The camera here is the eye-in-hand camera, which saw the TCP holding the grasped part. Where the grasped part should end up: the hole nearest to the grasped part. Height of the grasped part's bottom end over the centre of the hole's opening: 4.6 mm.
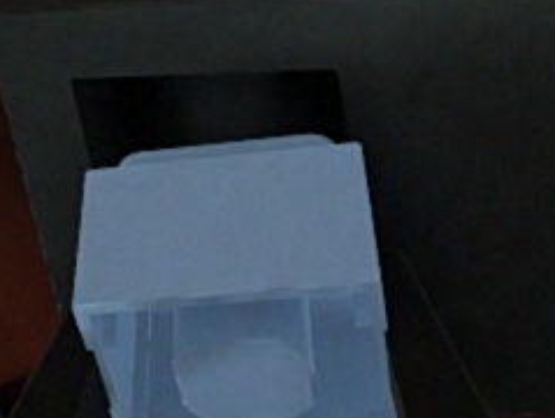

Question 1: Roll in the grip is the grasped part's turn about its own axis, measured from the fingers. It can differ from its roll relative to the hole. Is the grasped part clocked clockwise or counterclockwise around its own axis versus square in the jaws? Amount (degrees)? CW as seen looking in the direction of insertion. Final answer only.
Counterclockwise, 1°
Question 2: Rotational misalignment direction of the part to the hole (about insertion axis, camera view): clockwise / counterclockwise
clockwise
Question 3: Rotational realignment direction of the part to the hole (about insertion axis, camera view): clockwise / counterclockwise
counterclockwise
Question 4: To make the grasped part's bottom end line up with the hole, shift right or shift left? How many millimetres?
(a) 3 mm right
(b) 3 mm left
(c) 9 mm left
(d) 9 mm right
b
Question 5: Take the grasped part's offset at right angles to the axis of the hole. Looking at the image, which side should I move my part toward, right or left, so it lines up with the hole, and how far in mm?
Left, 3 mm
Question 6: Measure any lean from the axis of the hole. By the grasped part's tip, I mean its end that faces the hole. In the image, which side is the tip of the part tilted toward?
Left
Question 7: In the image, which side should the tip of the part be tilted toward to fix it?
Right
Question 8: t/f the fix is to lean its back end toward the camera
true
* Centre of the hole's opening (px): [221, 187]
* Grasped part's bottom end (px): [239, 214]
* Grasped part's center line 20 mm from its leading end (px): [244, 353]
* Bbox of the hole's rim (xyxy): [69, 68, 371, 296]
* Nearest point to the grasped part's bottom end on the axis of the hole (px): [214, 209]
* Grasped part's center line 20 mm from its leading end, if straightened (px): [207, 326]
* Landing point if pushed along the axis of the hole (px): [245, 192]
